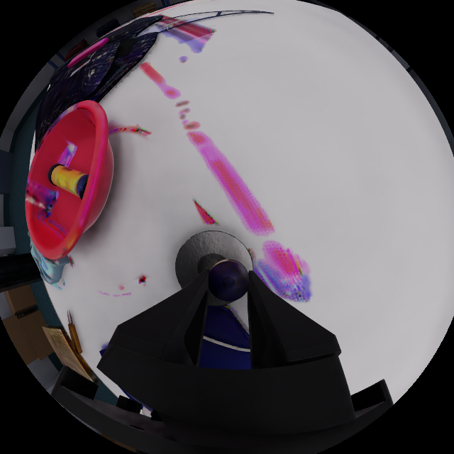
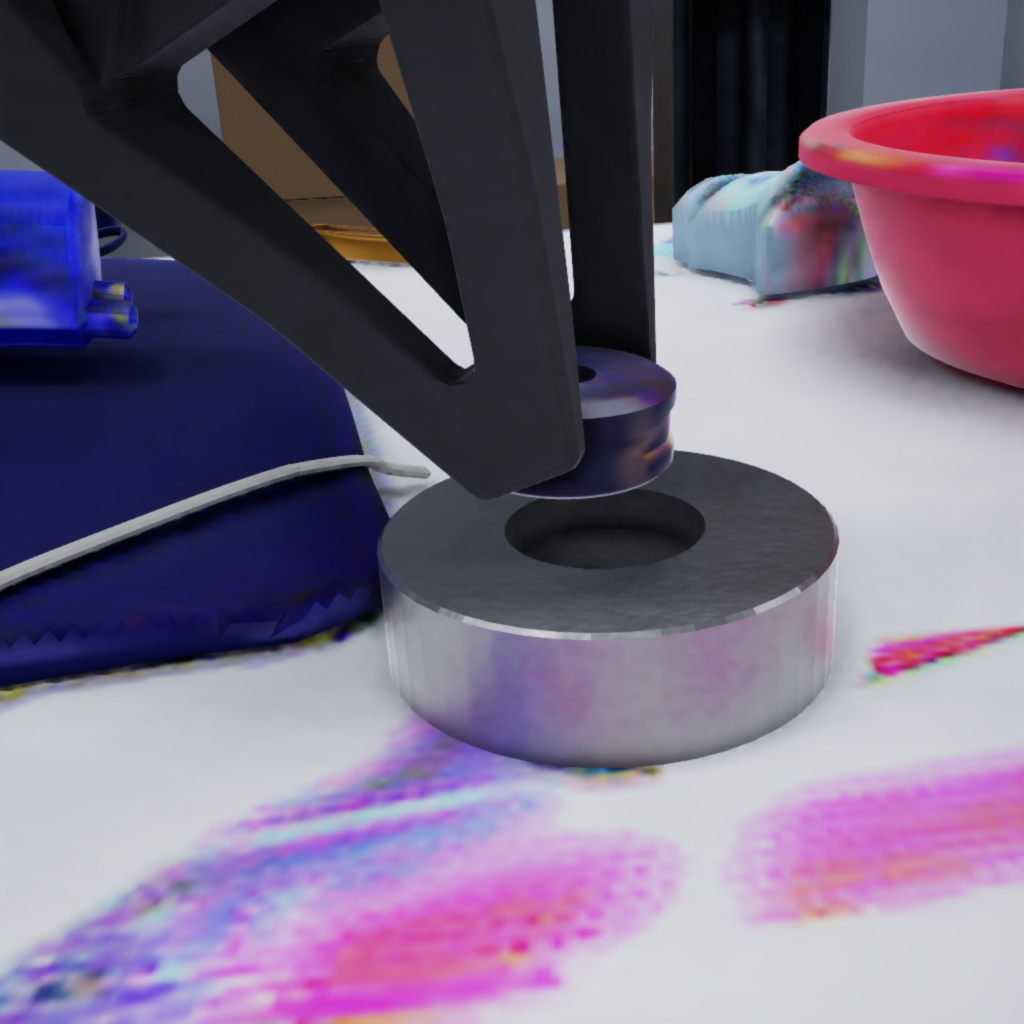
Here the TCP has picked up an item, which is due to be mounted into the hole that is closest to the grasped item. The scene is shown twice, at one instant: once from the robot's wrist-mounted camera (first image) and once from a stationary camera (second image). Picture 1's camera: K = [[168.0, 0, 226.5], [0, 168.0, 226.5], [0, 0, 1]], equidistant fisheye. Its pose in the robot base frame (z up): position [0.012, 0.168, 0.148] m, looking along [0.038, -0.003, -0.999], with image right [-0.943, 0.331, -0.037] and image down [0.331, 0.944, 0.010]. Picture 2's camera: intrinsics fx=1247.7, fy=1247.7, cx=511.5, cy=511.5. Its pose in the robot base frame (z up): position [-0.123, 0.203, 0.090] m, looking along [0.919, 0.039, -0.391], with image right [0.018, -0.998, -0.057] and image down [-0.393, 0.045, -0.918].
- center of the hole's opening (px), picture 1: [213, 270]
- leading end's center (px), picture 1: [229, 277]
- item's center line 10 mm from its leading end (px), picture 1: [228, 281]
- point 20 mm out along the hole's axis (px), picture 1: [209, 278]
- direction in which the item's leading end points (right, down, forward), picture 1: [0.03, 0.04, 1.00]
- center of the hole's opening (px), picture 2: [604, 525]
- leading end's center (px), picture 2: [564, 459]
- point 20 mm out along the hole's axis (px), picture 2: [600, 389]
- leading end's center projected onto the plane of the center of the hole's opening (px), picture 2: [568, 562]
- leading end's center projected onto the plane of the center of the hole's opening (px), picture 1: [229, 272]
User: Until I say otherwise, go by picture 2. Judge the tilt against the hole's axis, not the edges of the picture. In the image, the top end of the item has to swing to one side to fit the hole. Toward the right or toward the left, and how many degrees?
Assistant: Toward the left, 2.5°
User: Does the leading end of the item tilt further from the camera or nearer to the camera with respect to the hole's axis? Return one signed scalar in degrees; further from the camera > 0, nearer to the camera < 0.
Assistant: +0.9
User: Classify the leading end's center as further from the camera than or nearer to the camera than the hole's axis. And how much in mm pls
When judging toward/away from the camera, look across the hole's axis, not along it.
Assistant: nearer, 11.9 mm
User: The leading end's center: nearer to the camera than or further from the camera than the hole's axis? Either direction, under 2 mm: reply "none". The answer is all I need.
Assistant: nearer
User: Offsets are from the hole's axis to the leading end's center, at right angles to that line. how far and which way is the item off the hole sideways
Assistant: 5.0 mm left
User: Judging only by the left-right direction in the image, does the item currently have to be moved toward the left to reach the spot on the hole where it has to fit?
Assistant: No
